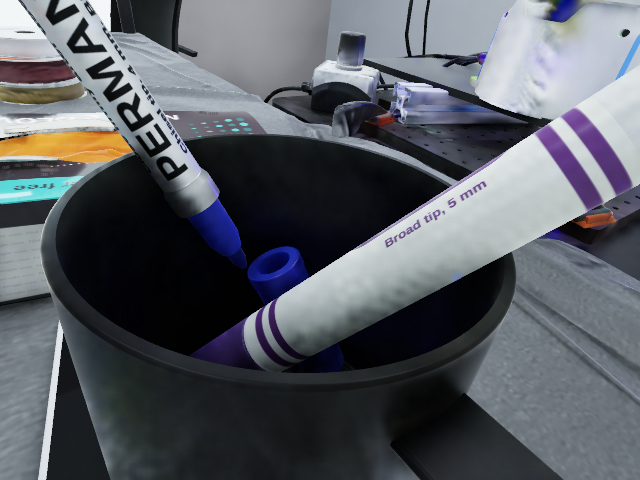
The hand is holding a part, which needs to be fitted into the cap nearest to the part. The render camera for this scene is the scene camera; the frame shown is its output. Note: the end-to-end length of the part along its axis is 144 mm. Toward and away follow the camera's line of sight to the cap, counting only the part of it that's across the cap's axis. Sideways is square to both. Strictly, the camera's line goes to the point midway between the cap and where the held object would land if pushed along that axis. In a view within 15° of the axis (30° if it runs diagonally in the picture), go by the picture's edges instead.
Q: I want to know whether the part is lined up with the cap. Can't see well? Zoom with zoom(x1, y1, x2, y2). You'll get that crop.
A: zoom(180, 180, 340, 340)
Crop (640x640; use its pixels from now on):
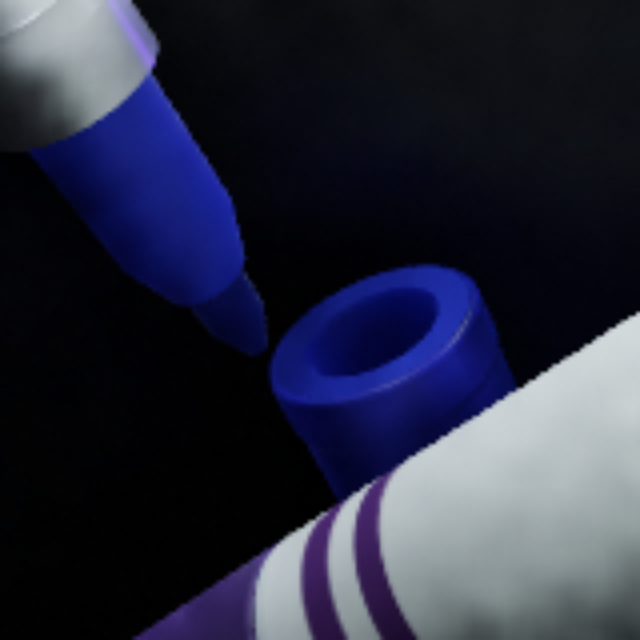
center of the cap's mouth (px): [371, 330]
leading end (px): [258, 347]
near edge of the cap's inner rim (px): [389, 360]
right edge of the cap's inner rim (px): [432, 298]
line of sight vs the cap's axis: 61 degrees
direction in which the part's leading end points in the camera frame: [0.38, 0.72, 0.59]
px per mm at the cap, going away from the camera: 7.0
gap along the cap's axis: 3.3 mm
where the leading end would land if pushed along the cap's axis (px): [278, 385]
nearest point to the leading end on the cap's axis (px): [352, 292]
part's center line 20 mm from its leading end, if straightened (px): [122, 98]

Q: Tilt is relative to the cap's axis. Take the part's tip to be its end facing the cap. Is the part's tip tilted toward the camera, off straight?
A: No.

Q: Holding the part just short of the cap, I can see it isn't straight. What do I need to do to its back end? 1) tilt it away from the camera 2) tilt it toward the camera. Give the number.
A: 1

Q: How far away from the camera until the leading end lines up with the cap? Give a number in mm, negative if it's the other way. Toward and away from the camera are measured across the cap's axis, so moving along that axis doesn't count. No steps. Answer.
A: 0.8

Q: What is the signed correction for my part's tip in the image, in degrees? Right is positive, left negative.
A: -5°

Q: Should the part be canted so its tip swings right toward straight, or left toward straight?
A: Left

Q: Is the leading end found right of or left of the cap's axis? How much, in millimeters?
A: left, 7.4 mm

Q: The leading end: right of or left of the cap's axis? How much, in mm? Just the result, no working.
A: left, 7.4 mm
